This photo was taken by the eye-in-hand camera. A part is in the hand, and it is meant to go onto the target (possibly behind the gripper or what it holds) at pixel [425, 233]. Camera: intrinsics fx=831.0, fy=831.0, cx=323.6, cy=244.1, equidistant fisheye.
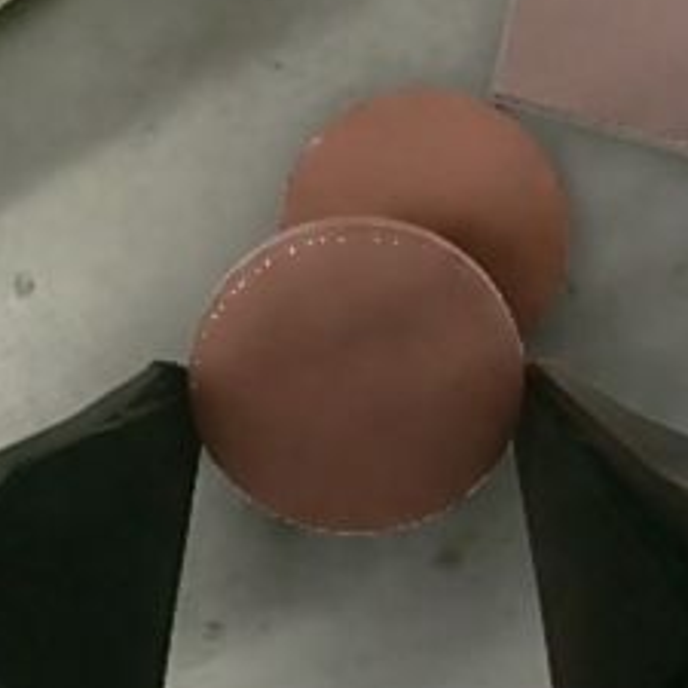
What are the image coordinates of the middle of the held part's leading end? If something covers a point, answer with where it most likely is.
(355, 376)

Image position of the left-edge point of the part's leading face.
(193, 374)

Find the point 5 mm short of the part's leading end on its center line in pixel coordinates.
(356, 387)

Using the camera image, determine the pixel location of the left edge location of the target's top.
(276, 233)

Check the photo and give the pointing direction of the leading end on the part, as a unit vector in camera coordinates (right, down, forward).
[0.02, -0.25, 0.97]

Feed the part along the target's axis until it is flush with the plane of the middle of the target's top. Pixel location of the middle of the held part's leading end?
(355, 360)

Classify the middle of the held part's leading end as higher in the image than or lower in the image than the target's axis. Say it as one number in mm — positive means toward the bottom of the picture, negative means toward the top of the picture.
+24.5

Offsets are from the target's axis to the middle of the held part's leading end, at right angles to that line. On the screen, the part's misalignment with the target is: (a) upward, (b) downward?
(b) downward

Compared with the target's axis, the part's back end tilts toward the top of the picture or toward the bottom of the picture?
Down

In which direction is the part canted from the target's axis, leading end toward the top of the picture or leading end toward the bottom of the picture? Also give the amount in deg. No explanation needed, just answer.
13° up

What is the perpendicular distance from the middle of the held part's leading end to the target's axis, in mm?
27.9
